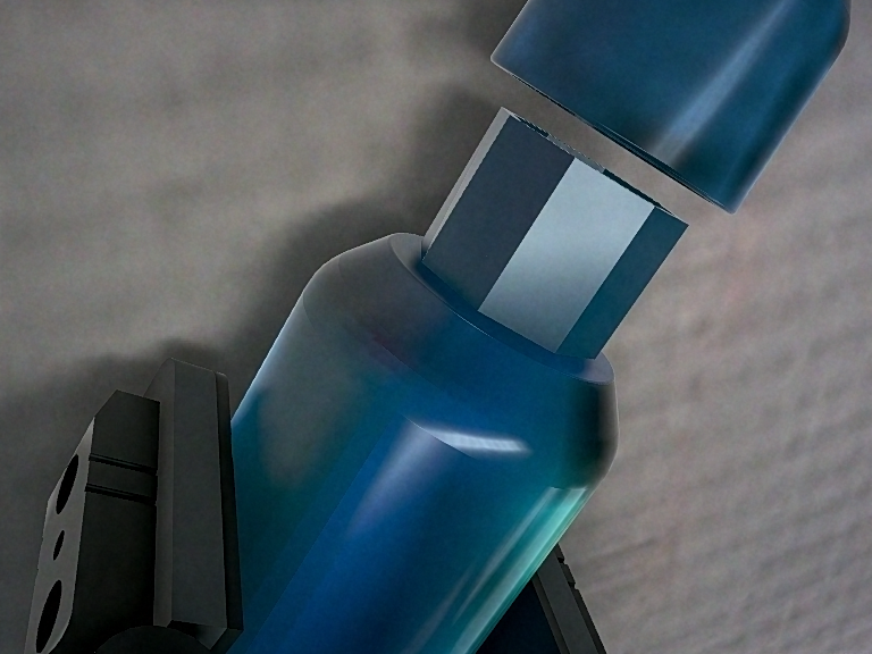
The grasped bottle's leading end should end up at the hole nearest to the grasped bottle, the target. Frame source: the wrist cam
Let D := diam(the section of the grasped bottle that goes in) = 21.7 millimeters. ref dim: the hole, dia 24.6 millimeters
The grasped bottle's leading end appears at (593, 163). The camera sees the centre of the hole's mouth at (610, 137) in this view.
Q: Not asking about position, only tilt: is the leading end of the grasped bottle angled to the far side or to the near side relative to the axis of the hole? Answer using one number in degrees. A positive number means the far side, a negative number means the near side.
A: 0

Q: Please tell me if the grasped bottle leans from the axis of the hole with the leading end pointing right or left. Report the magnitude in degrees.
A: Left, 1 degree

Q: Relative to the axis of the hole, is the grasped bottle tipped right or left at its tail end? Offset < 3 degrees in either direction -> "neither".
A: neither

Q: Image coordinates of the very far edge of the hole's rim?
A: (609, 138)

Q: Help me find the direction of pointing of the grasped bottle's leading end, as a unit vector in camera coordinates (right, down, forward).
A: [0.50, -0.82, -0.28]

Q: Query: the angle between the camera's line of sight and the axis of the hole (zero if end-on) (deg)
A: 90 degrees

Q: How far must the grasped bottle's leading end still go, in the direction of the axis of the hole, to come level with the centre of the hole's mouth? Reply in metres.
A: 0.003 m
